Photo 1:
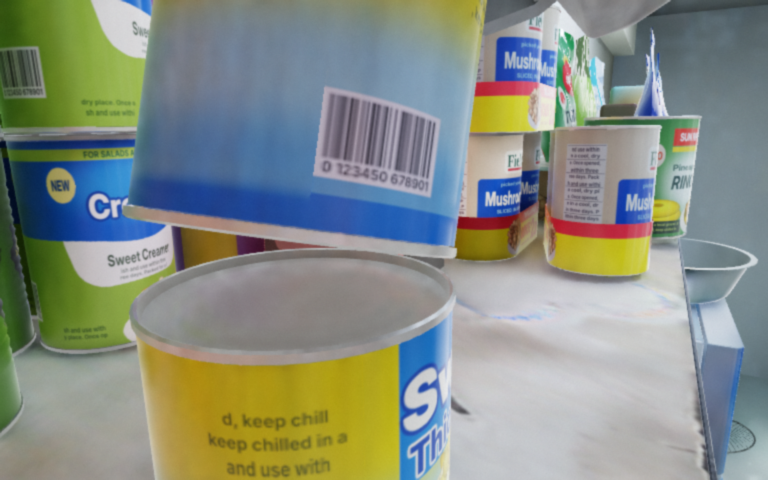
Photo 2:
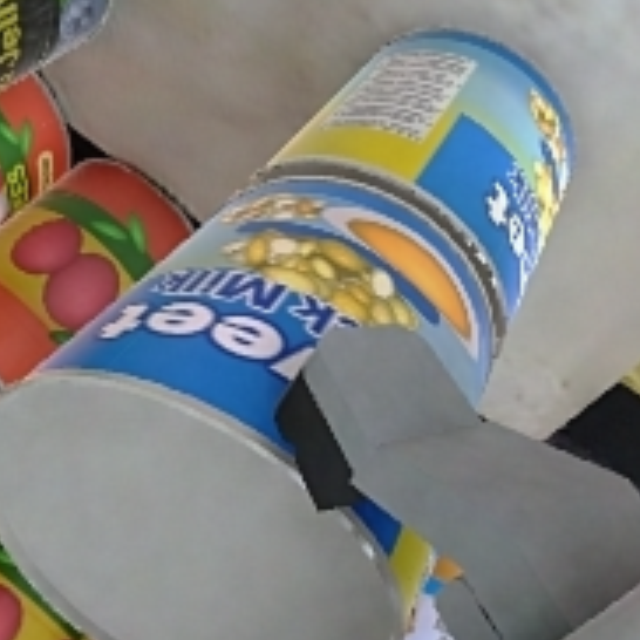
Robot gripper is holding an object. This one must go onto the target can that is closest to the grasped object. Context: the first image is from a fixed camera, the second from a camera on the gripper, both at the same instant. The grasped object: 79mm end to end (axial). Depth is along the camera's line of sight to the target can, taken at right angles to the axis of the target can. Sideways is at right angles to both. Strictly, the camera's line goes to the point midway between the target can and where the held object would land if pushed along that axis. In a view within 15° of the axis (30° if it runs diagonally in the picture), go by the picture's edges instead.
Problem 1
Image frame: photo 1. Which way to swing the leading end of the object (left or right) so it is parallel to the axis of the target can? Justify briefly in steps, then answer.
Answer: Leading end at (298, 237)
50 mm back along its center line: (325, 28)
If it were straight, that would be at (285, 10)
The difference has a component of 40.7 px right
At about 4.47 px/mm, that's 40.7 / 4.47 = 9.1 mm
Its rear end leans asin(9.1 / 50) = 10° that way, so its leading end points left
Final answer: right

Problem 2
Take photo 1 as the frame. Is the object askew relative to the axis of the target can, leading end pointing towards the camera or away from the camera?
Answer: towards
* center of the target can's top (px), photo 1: (300, 284)
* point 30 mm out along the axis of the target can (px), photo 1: (293, 160)
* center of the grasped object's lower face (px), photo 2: (331, 327)
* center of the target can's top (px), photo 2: (353, 295)
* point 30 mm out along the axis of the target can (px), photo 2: (292, 381)
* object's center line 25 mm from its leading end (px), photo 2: (291, 389)
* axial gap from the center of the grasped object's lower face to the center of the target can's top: 11.9 mm
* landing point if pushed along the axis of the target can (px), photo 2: (354, 295)
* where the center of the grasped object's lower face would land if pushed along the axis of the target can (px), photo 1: (301, 284)

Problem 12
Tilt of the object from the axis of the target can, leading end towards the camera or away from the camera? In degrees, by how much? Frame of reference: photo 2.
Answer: away, 15 deg

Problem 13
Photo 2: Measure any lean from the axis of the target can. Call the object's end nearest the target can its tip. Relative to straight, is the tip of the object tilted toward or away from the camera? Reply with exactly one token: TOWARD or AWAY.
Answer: AWAY
